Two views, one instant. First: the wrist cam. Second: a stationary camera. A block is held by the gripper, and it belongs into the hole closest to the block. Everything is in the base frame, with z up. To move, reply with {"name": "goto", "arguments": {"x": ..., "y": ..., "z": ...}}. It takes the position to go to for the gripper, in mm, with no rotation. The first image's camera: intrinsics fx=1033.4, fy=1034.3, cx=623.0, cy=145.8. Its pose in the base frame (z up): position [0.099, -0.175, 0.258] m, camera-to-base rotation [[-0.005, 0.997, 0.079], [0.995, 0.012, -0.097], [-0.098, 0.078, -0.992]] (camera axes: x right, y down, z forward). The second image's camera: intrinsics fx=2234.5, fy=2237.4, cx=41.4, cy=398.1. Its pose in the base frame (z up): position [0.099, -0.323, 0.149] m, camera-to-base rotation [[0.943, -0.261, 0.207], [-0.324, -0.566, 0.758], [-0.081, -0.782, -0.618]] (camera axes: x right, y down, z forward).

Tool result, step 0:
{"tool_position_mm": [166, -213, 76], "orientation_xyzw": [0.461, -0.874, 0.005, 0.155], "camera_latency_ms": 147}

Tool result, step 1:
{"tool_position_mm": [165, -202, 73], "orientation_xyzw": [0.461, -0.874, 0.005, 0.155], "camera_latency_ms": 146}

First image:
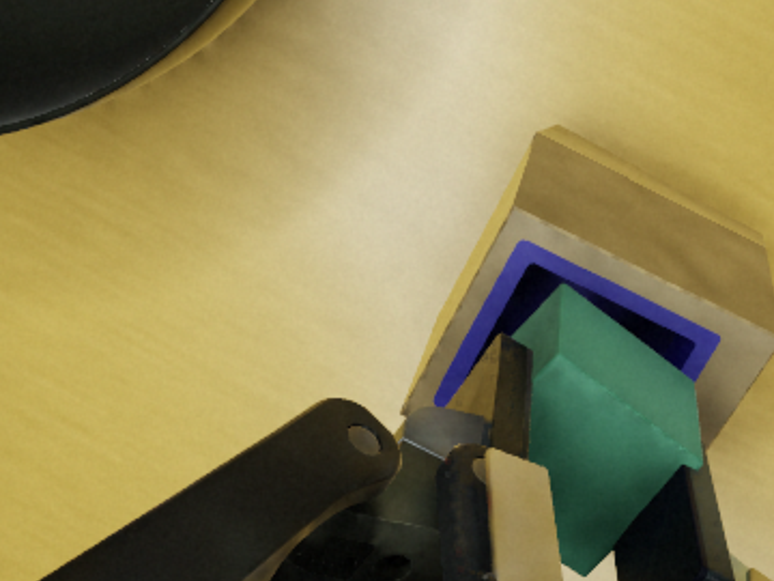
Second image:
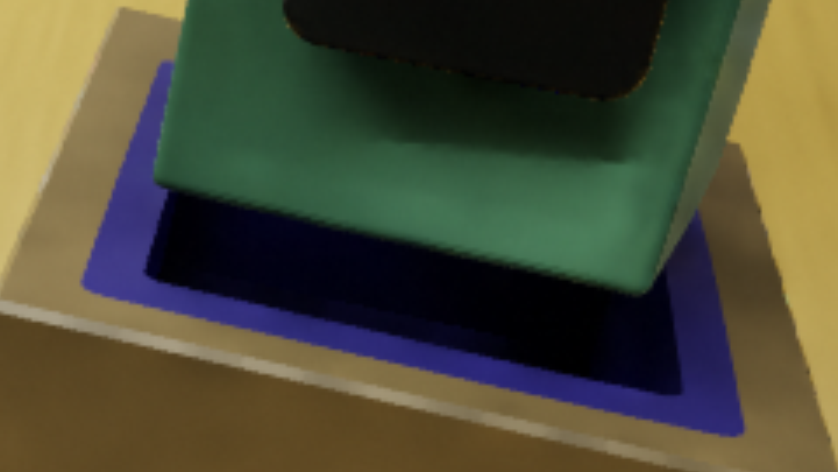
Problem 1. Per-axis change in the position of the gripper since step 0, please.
[-1, 11, -3]
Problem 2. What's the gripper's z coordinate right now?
73
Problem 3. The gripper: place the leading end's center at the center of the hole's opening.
{"name": "goto", "arguments": {"x": 163, "y": -203, "z": 71}}
